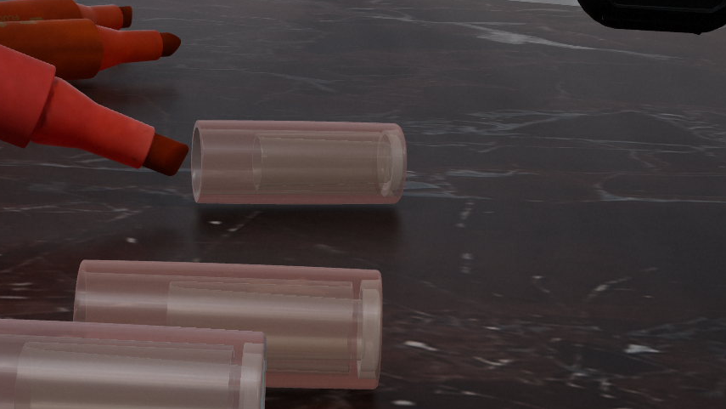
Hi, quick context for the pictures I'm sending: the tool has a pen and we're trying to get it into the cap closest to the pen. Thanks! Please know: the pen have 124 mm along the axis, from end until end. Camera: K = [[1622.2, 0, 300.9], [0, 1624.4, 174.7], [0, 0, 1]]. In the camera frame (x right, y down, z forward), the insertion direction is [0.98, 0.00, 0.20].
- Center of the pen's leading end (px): (184, 162)
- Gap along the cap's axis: 2 mm
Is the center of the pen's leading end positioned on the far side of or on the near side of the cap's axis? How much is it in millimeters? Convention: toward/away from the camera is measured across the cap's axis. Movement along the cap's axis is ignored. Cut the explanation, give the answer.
Near side, 2 mm
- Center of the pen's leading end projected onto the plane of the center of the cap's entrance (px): (197, 162)
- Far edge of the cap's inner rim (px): (192, 161)
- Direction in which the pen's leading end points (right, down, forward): [0.90, 0.35, 0.26]
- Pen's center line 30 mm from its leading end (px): (18, 99)
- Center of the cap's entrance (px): (196, 161)
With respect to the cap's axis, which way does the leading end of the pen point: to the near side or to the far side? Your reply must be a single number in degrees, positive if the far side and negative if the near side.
+4
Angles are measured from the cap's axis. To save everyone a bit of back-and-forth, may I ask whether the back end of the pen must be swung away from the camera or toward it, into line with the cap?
Away
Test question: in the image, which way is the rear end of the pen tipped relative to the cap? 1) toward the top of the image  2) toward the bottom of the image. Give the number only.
1
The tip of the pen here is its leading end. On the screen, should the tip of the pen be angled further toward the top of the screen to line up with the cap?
Yes
